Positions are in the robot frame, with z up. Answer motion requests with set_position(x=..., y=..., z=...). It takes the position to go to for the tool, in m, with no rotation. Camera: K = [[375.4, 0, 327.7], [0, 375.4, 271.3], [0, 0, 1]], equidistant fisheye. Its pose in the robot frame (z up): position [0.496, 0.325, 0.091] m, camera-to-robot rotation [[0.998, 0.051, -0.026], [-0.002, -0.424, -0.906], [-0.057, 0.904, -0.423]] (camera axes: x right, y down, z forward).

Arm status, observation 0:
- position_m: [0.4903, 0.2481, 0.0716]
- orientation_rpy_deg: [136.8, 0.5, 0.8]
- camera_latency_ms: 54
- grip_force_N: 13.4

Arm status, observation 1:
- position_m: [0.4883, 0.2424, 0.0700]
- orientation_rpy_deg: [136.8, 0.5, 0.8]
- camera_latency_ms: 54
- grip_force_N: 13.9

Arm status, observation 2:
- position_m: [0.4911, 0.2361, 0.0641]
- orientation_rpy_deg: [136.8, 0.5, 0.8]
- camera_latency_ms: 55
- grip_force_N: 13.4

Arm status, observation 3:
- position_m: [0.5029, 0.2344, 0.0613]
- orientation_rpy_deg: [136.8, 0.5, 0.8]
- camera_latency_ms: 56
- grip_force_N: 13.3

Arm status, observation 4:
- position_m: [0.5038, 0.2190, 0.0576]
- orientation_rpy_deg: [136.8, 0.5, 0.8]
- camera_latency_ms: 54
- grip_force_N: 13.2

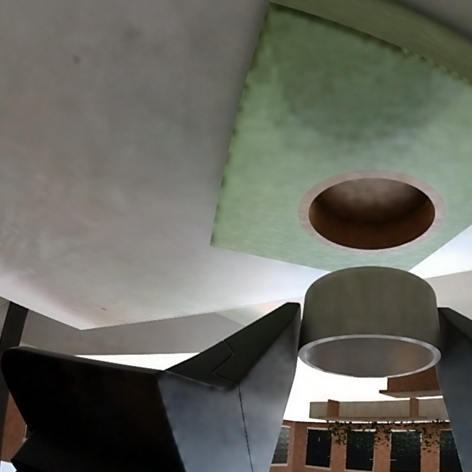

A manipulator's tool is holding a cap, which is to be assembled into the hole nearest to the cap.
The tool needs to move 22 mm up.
set_position(x=0.5038, y=0.2190, z=0.0796)
